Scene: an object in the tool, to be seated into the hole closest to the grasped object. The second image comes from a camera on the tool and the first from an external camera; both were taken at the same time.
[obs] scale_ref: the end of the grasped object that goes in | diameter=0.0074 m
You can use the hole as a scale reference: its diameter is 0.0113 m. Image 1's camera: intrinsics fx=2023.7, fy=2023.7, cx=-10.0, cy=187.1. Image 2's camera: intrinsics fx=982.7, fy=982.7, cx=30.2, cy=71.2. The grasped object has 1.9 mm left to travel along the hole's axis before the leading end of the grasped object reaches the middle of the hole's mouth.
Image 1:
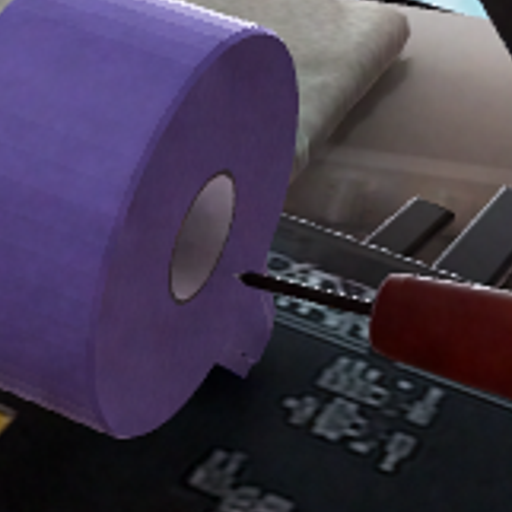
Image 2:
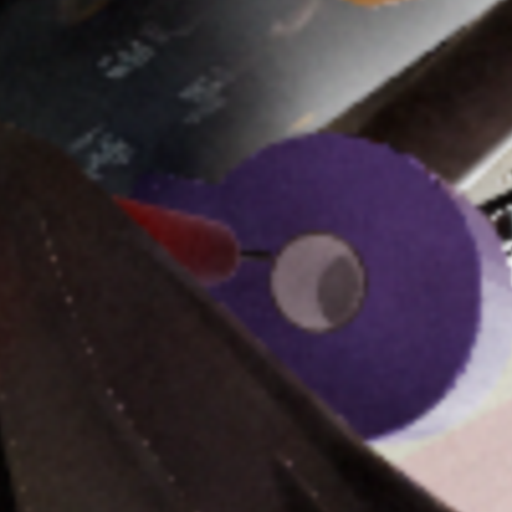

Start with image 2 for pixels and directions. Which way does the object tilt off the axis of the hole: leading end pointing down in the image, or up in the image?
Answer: Up

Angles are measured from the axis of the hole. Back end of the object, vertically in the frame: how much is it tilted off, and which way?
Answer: 7°, down

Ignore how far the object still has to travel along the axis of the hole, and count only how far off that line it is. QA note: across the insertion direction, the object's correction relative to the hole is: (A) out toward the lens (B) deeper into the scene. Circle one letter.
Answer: A

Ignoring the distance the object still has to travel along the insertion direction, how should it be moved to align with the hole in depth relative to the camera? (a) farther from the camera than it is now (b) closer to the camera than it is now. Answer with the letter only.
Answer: b

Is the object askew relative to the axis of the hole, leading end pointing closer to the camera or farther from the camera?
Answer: Closer

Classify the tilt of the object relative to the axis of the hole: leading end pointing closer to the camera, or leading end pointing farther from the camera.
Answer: Closer
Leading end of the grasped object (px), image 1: (233, 274)
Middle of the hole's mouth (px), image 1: (203, 237)
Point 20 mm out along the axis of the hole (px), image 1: (419, 318)
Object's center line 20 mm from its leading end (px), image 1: (457, 331)
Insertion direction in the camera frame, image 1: [-0.84, -0.32, 0.44]
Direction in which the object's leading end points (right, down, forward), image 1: [-0.90, -0.22, 0.37]
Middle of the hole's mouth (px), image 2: (316, 281)
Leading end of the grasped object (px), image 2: (271, 255)
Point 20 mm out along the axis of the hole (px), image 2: (247, 260)
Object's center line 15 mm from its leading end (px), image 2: (207, 252)
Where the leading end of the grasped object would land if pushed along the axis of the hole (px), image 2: (278, 257)
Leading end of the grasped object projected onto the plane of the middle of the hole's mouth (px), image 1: (213, 267)

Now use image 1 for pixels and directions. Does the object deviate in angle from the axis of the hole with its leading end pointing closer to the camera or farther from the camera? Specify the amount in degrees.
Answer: Closer, 4°

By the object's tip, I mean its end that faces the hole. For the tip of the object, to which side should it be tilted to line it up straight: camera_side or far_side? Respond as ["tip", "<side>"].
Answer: ["tip", "far_side"]

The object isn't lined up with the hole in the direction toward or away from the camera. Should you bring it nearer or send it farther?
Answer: Nearer
